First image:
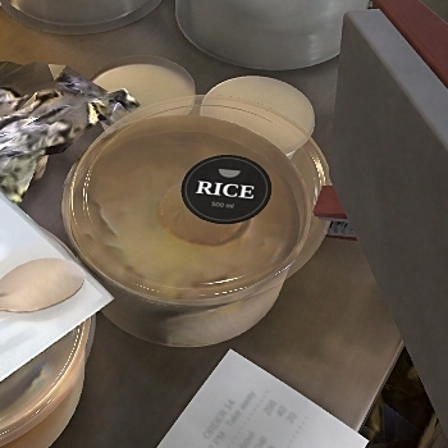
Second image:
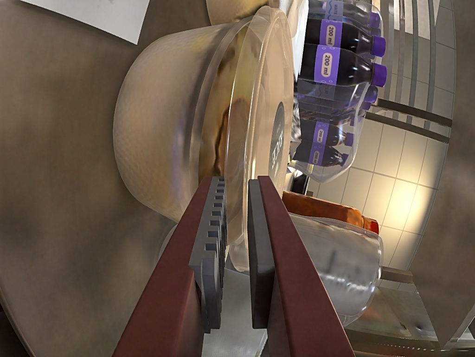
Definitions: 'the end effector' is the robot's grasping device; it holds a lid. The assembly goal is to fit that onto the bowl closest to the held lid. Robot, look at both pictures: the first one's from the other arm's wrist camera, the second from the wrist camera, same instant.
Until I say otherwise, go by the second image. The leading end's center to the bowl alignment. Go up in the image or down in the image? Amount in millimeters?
Up, 2 mm

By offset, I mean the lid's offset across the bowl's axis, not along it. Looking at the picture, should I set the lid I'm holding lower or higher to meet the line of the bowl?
higher

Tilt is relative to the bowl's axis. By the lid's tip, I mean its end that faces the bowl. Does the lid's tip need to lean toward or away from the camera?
It needs to lean away from the camera.

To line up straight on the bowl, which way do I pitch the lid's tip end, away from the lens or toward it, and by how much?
Away from the lens, 3.6°

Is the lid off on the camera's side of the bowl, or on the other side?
the camera's side
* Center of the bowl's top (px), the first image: (184, 197)
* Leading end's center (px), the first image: (198, 190)
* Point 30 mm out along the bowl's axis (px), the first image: (185, 162)
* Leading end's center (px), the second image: (269, 140)
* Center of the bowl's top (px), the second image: (257, 135)
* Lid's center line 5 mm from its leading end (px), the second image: (278, 141)
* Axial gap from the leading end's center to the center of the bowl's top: 10 mm
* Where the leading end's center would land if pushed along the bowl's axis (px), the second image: (252, 137)
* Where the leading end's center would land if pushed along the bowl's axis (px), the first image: (198, 202)

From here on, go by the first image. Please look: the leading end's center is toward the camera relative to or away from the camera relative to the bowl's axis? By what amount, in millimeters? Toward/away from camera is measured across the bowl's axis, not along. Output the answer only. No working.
Toward, 3 mm

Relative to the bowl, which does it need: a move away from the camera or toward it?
away

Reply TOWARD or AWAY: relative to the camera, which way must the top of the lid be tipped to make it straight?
AWAY

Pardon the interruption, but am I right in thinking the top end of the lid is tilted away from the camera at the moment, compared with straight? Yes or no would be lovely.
No

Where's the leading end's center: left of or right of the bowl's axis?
Right

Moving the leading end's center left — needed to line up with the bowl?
Yes
